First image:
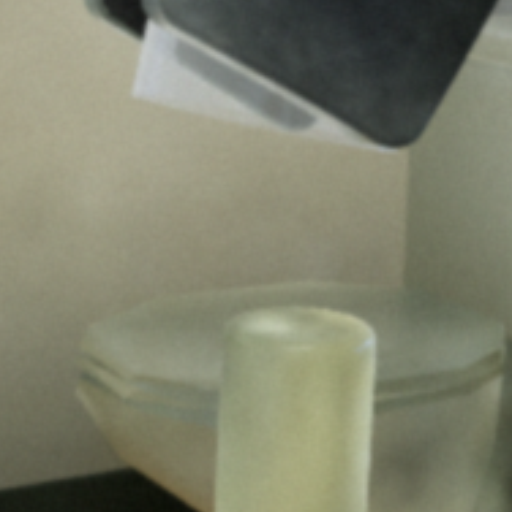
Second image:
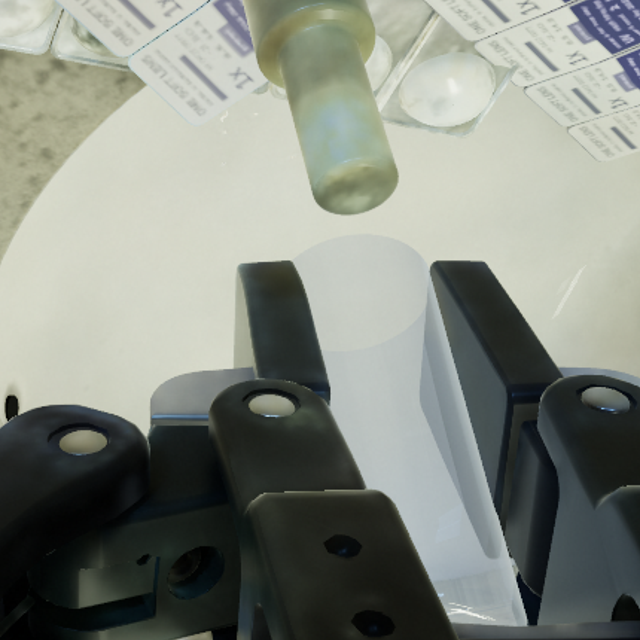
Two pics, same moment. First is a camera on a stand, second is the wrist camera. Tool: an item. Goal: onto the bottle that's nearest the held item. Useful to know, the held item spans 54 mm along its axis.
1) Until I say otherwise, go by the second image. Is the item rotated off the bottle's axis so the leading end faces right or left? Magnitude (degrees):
1° right

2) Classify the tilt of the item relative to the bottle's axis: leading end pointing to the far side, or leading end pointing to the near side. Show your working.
Leading end at (351, 294)
30 mm back along its center line: (391, 470)
If it were straight, that would be at (403, 496)
The difference has a component of 23.1 px to the near side
At about 3.86 px/mm, that's 23.1 / 3.86 = 6.0 mm
Its rear end leans asin(6.0 / 30) = 12° that way, so its leading end points to the far side
Final answer: far side

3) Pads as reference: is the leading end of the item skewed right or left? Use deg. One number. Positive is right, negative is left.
-1

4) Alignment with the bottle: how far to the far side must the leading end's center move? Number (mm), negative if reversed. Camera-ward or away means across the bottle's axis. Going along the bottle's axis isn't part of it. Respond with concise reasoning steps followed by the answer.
The second image: leading end at (351, 294), bottle at (357, 191)
The first image: leading end at (265, 123), bottle at (300, 323)
Let g be the gap along the axis, d the offset away from the second image's camera, and s the offset to the right in the second image
s ≈ -4.4 mm
In the second image it looks 13.0 mm out along the axis: 0.78 g + 0.63 d + 0.01 s = 13.0
In the first image it looks 15.7 mm out along the axis: 0.96 g - 0.15 d - 0.23 s = 15.7
Solving: g = 15.5 mm, d = 1.5 mm
Final answer: -1.5

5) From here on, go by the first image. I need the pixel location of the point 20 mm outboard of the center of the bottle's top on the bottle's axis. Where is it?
(315, 75)

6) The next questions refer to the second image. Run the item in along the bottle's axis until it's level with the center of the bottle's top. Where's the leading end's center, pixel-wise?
(328, 206)

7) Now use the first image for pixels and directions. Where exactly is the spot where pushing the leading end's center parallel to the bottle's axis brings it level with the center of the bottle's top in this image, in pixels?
(254, 312)

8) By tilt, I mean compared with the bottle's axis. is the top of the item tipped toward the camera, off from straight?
no

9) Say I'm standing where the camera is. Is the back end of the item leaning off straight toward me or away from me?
Away
